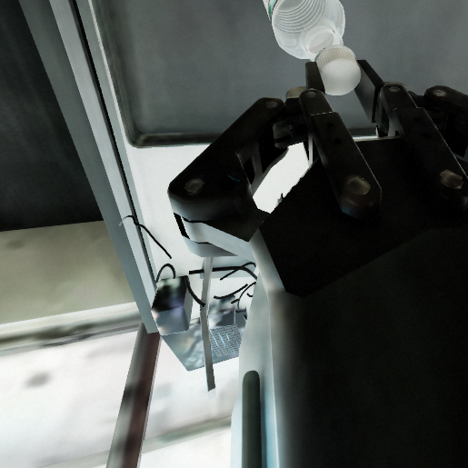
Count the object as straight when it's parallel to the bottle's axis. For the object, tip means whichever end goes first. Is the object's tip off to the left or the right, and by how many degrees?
The right, 6°

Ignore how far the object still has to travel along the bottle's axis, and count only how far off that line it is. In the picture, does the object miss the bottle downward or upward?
It misses downward in the picture.
